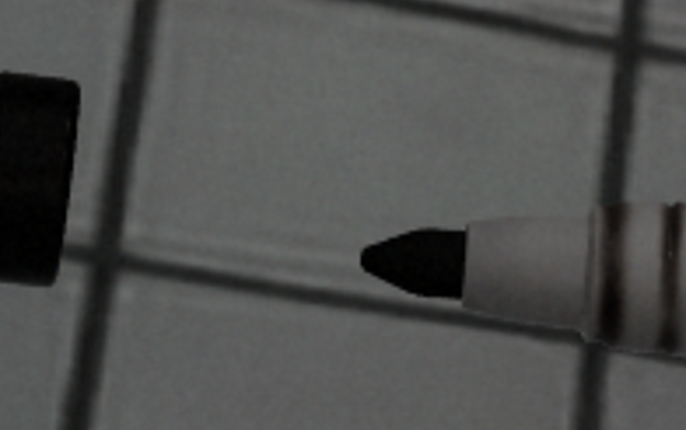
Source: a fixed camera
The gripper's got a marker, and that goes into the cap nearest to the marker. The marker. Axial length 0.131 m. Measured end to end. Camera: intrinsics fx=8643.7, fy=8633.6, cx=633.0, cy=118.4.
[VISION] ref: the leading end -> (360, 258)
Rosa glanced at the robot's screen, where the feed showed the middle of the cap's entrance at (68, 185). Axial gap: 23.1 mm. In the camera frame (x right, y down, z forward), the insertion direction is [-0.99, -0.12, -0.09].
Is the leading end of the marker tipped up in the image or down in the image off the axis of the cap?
down
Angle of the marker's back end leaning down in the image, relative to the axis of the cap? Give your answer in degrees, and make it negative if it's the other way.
-3
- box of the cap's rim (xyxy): [57, 102, 79, 267]
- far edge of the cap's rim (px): (66, 185)
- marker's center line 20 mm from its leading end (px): (619, 275)
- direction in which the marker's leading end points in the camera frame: [-1.00, -0.07, -0.05]
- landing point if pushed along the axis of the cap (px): (62, 221)
